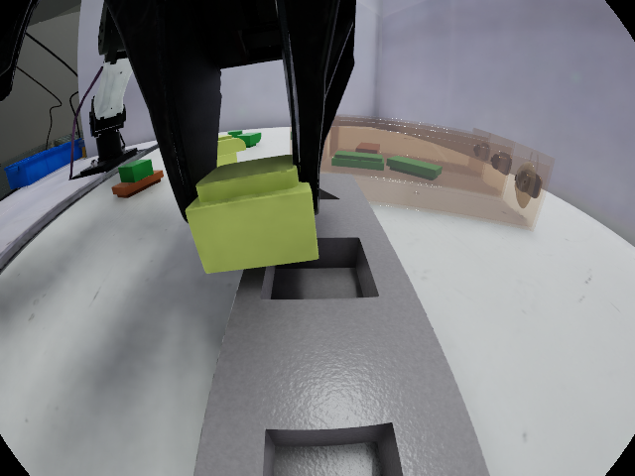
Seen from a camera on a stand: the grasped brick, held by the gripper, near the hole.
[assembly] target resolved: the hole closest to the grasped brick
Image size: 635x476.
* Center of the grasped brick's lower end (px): (264, 240)
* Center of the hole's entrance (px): (317, 263)
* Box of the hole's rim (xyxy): [259, 237, 379, 299]
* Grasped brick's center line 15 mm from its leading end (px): (255, 195)
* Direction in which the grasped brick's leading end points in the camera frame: [0.09, 0.88, 0.46]
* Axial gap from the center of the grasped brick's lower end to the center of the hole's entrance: 0.70 cm
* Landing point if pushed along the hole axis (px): (266, 258)
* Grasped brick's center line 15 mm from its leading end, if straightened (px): (259, 196)
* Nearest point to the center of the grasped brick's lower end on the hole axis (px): (318, 245)

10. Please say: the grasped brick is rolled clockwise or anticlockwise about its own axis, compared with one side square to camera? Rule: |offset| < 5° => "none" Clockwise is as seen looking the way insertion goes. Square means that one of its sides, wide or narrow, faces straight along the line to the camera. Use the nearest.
Clockwise

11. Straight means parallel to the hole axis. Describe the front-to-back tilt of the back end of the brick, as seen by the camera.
Leaning away from the camera

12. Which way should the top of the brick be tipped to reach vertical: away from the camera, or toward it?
toward

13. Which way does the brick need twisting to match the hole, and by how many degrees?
Clockwise, 4°

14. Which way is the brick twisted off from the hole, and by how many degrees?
Counterclockwise, 4°

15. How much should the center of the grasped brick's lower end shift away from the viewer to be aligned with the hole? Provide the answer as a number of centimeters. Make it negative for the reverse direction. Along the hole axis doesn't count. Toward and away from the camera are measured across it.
-0.45

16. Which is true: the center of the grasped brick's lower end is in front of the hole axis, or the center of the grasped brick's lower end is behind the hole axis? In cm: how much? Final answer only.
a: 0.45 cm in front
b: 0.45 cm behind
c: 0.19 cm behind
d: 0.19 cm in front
b

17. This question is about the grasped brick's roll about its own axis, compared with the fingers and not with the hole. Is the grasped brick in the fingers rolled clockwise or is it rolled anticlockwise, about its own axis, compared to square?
Anticlockwise
